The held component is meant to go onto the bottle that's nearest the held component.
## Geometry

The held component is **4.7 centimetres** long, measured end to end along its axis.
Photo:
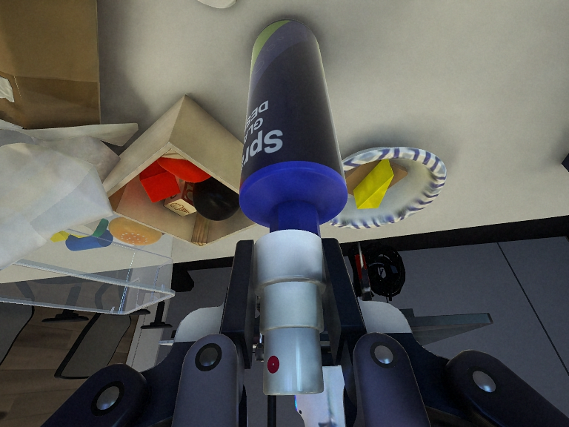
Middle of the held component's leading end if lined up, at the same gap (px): (296, 252)
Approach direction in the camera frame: [-0.02, -0.84, 0.54]
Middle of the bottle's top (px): (295, 241)
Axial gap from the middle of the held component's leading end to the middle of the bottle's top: 4.9 mm
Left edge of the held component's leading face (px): (254, 248)

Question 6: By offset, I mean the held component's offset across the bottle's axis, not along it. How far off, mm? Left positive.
3.0 mm
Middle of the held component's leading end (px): (288, 246)
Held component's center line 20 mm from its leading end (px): (291, 297)
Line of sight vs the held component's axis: 63.2°
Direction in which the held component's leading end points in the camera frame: [-0.03, -0.82, 0.57]
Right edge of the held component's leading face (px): (323, 244)

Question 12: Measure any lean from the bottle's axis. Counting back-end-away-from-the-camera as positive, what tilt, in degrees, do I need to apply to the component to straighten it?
2.1 degrees

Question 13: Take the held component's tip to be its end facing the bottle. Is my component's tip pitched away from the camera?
Yes.

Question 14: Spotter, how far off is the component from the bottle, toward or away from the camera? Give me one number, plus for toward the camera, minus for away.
+6.1 mm

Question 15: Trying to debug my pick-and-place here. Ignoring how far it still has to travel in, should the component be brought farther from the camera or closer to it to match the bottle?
Farther
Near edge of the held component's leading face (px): (287, 228)
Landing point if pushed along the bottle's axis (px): (288, 235)
